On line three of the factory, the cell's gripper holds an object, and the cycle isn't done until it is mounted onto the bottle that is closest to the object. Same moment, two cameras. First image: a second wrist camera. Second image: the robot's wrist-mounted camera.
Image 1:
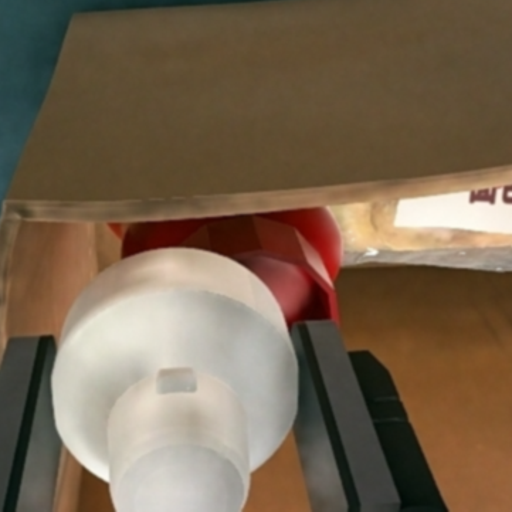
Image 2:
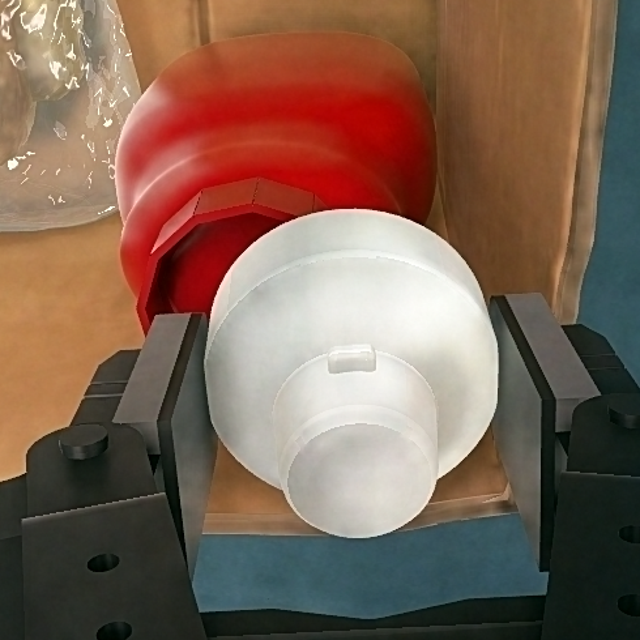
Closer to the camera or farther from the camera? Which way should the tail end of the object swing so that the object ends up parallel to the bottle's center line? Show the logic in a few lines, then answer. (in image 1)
Leading end at (175, 348)
30 mm back along its center line: (179, 466)
If it were straight, that would be at (185, 481)
The difference has a component of 15.0 px closer to the camera
At about 4.97 px/mm, that's 15.0 / 4.97 = 3.0 mm
Its tail end leans asin(3.0 / 30) = 6° that way, so its leading end points farther from the camera
Answer: Farther
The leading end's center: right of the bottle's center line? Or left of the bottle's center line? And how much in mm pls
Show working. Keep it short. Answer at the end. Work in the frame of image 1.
Leading end at (175, 348), bottle at (250, 328)
Gap along the axis ≈ 6.2 mm
Pushed straight on, it lands at (173, 327)
Its miss has a component of 76.1 px left
Scale that way ≈ 5.18 px/mm
Offset = 76.1 / 5.18 = 14.7 mm
Answer: Left, 14.7 mm
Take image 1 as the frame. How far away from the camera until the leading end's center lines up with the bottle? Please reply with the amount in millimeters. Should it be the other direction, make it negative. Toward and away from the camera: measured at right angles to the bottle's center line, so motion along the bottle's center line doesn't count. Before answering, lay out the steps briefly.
Image 1: leading end at (175, 348), bottle at (250, 328)
Image 2: leading end at (348, 333), bottle at (251, 312)
Let g be the gap along the axis, d the offset away from image 1's camera, and s the offset to the right in image 1
s ≈ -14.7 mm
In image 1 it looks 0.4 mm out along the axis: 0.62 g + 0.78 d + 0.06 s = 0.4
In image 2 it looks 0.5 mm out along the axis: 0.41 g - 0.85 d + 0.32 s = 0.5
Solving: g = 6.1 mm, d = -3.2 mm
Answer: 3.2
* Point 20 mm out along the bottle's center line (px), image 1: (267, 401)
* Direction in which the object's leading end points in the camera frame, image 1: [-0.08, -0.34, 0.94]
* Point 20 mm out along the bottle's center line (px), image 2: (240, 371)
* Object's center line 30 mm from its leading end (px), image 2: (357, 455)
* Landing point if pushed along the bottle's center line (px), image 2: (348, 316)
